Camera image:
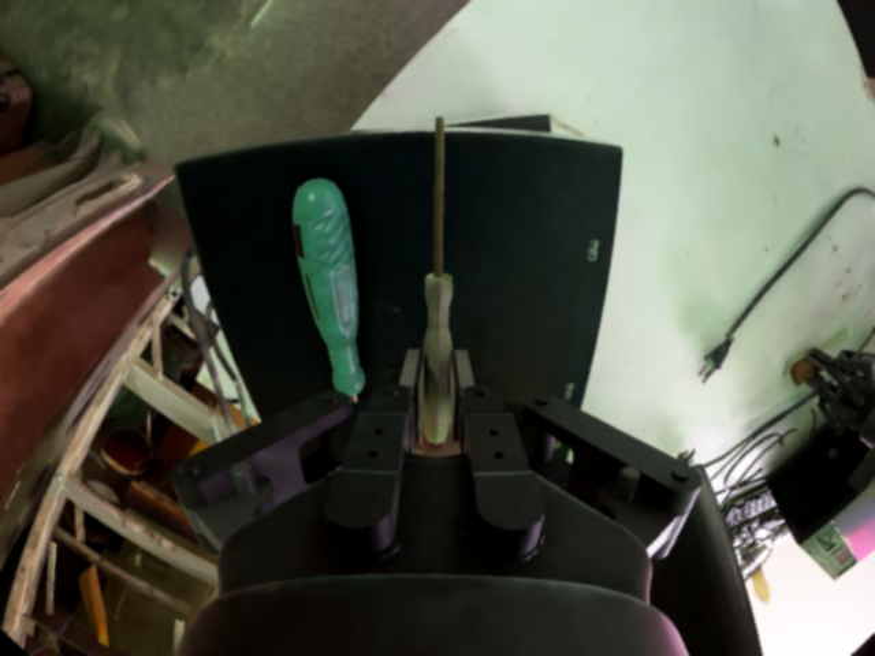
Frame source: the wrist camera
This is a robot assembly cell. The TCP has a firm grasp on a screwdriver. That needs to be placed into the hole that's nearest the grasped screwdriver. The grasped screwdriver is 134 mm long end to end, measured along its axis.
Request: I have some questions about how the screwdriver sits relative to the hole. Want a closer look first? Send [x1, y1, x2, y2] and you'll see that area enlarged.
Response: [340, 340, 480, 480]
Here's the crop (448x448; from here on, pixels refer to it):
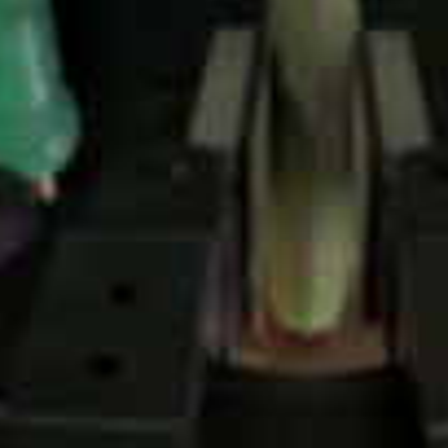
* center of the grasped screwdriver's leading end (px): [307, 308]
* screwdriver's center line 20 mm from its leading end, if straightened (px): [306, 211]

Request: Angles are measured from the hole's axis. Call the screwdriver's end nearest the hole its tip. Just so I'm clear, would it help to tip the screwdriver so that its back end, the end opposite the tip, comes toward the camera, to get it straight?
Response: Yes

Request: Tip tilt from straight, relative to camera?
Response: 9° toward the camera.
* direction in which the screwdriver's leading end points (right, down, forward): [-0.01, 0.91, 0.41]
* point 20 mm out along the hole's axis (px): [294, 224]

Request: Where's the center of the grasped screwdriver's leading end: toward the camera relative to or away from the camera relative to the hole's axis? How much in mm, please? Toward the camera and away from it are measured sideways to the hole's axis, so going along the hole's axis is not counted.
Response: 0.4 mm toward

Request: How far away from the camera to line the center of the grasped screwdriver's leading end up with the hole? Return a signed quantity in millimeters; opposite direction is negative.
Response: 0.4
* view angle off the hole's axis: 40 degrees

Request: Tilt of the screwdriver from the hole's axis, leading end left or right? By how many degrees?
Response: 1 degree left
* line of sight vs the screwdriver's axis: 50 degrees
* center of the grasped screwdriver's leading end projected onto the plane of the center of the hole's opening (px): [307, 320]

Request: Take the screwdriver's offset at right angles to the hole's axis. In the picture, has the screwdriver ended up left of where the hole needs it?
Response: No

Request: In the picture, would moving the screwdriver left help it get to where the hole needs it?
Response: Yes
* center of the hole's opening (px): [296, 319]
